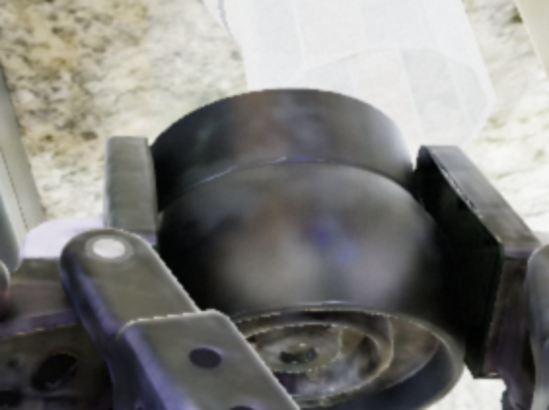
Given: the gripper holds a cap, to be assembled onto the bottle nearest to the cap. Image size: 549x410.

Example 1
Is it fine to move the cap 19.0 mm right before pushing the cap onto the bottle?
Yes. It's already straight, so go ahead.

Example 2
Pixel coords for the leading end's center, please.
[270, 175]

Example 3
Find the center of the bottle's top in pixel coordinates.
[372, 120]

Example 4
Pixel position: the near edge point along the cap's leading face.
[247, 90]

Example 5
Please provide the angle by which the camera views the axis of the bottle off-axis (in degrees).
53°

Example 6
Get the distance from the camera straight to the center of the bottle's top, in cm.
18.3 cm

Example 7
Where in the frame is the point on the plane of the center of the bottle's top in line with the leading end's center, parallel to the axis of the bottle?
[265, 141]
